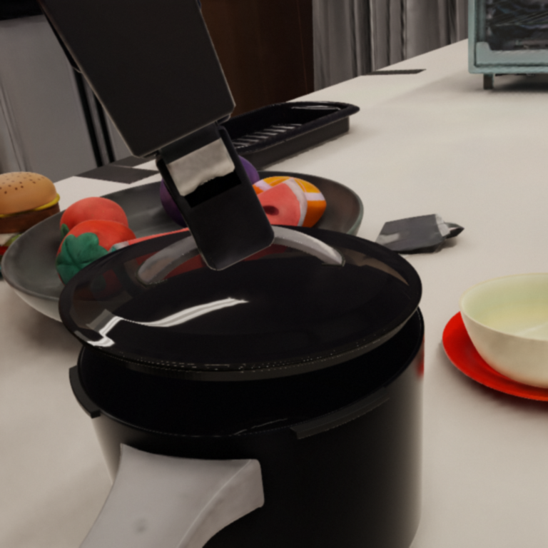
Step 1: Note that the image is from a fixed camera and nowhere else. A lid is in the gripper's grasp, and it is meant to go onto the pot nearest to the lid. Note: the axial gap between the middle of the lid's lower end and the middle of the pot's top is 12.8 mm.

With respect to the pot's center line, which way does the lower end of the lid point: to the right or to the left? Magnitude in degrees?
Left, 5°

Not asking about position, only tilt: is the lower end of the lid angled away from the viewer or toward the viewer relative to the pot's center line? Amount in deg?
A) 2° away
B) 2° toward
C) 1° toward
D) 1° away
B

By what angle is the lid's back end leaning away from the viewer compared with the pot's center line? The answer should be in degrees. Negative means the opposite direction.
2

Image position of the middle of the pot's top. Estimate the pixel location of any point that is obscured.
[248, 326]

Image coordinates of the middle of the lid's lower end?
[242, 292]

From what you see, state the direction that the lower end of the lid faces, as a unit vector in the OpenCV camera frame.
[0.03, 0.93, 0.38]

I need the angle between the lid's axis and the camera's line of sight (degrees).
66°

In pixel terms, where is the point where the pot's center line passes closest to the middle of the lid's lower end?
[243, 291]
